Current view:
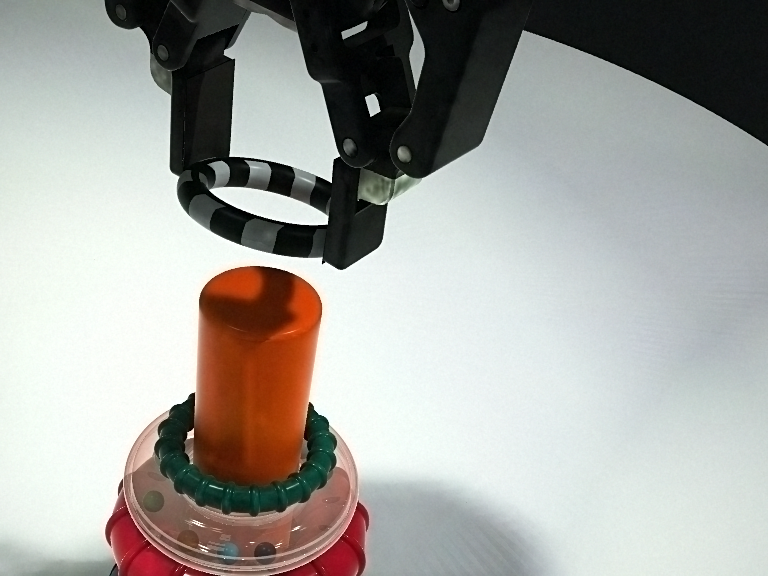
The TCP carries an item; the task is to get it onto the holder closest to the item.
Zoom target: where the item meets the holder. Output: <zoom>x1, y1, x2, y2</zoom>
<zoom>150, 130, 410, 390</zoom>
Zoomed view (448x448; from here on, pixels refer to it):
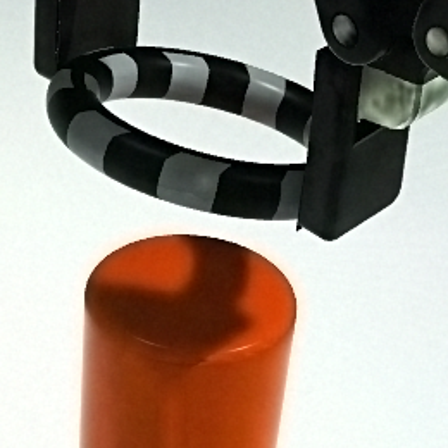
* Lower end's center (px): [203, 155]
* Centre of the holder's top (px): [192, 287]
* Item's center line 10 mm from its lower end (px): [216, 105]
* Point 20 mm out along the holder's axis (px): [200, 199]
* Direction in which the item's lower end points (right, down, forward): [-0.27, 0.88, 0.40]
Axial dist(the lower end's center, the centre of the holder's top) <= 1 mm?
No
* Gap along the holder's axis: 29.4 mm
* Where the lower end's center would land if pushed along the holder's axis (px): [191, 284]
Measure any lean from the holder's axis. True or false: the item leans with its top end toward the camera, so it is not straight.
False
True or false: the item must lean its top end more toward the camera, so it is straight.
True
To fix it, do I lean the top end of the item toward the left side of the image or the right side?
Left side
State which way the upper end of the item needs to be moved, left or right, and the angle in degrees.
Left, 9 degrees
